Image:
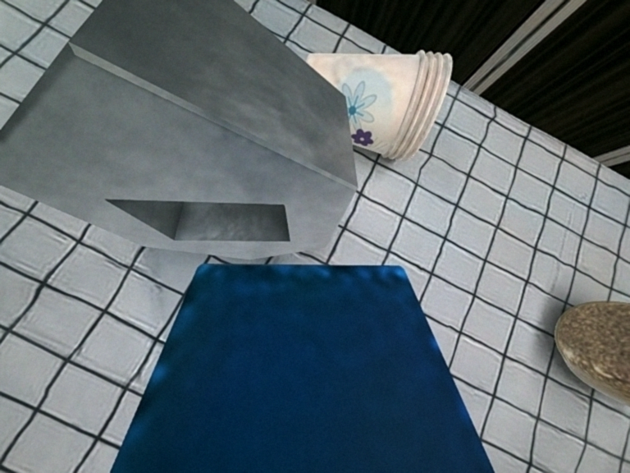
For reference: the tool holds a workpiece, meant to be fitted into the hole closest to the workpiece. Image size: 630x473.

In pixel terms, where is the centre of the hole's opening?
(221, 225)
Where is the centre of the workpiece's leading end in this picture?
(305, 291)
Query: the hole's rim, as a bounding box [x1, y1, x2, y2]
[103, 199, 290, 241]
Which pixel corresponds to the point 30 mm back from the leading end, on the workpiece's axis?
(308, 418)
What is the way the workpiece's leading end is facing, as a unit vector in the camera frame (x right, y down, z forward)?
[-0.06, -0.73, 0.68]
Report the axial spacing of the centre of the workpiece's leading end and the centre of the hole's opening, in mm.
27 mm
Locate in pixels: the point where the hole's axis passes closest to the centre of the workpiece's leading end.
(209, 296)
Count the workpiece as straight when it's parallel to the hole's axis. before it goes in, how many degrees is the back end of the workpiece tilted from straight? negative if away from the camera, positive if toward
+20.9°
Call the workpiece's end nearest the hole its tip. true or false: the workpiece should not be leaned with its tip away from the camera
true
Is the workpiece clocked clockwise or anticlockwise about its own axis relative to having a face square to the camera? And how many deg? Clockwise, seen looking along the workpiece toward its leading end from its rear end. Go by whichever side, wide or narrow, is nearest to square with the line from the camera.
Clockwise, 4.1°
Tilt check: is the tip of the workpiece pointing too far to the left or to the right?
right
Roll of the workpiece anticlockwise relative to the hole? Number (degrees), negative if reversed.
-0.5
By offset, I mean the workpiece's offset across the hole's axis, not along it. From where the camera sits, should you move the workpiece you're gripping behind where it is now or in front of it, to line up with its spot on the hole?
Behind
